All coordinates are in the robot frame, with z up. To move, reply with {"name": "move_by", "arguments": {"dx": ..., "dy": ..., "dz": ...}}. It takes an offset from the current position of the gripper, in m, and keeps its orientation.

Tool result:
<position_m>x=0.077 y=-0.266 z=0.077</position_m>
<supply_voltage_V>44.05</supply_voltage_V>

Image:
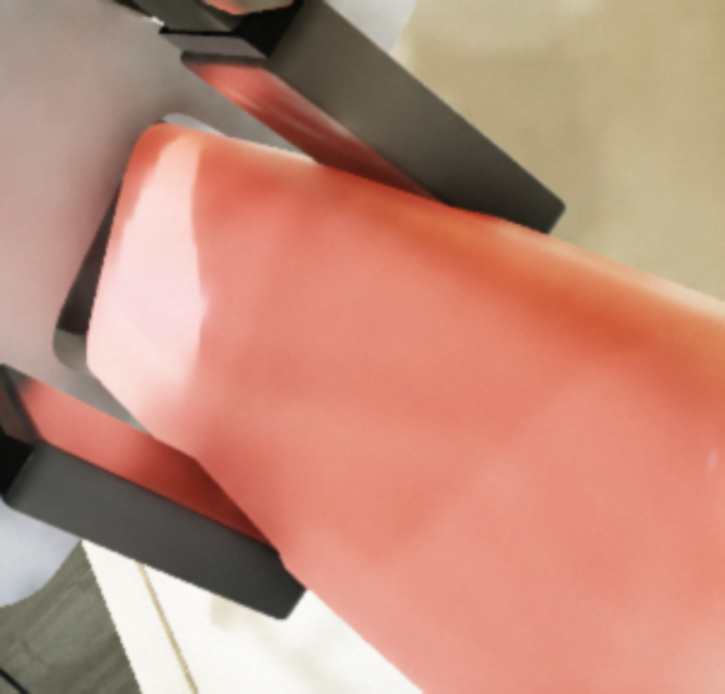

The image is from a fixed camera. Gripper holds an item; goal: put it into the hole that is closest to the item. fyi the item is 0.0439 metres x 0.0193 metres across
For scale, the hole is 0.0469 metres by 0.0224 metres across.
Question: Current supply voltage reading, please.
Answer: 44.05 V
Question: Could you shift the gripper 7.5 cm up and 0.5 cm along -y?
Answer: {"name": "move_by", "arguments": {"dx": 0.000, "dy": -0.005, "dz": 0.075}}
